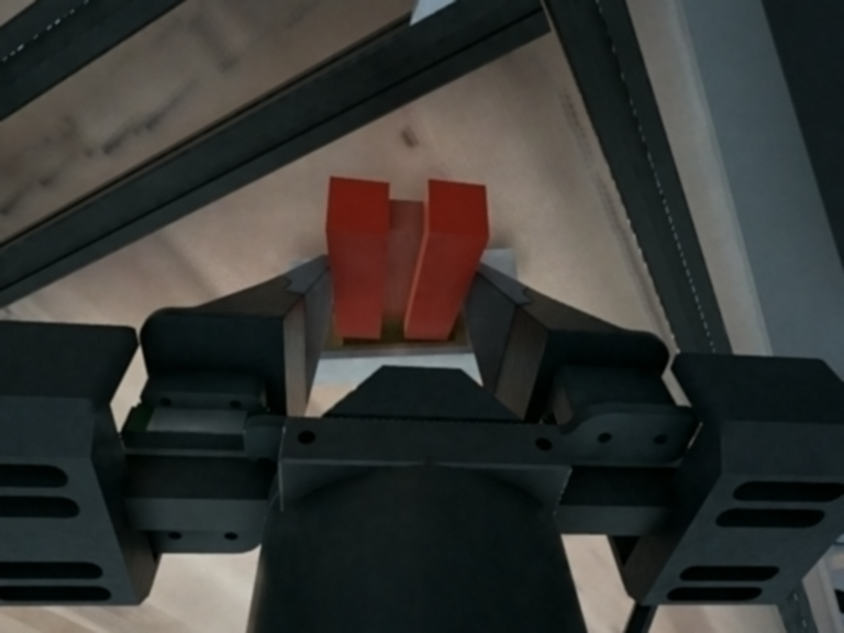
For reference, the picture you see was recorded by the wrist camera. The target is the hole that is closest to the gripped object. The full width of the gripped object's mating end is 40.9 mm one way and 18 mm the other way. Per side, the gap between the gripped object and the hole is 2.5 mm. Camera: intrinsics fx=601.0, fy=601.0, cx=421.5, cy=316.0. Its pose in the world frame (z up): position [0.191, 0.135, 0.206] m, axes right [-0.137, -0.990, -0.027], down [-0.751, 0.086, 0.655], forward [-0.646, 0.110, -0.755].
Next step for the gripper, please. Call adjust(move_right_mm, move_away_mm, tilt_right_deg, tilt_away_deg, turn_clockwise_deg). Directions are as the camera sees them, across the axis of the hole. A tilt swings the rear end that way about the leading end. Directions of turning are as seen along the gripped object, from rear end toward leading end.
adjust(0.4, 2.3, -11, 3, 0)
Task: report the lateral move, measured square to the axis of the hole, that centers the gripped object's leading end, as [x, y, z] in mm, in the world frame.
[0.8, 0.1, -2.1]
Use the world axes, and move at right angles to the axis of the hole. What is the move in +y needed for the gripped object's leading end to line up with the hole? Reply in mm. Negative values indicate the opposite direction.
0.1
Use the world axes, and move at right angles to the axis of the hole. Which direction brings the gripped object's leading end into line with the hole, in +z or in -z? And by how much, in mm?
-z, 2.1 mm
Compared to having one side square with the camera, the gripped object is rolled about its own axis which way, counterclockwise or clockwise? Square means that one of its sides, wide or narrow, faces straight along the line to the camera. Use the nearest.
Counterclockwise
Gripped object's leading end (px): (392, 317)
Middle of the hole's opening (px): (393, 316)
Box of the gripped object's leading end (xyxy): [336, 293, 446, 341]
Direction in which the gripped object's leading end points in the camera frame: [-0.11, 0.46, 0.88]
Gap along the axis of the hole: 3.3 mm
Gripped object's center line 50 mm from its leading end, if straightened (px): (370, 238)
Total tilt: 11 degrees
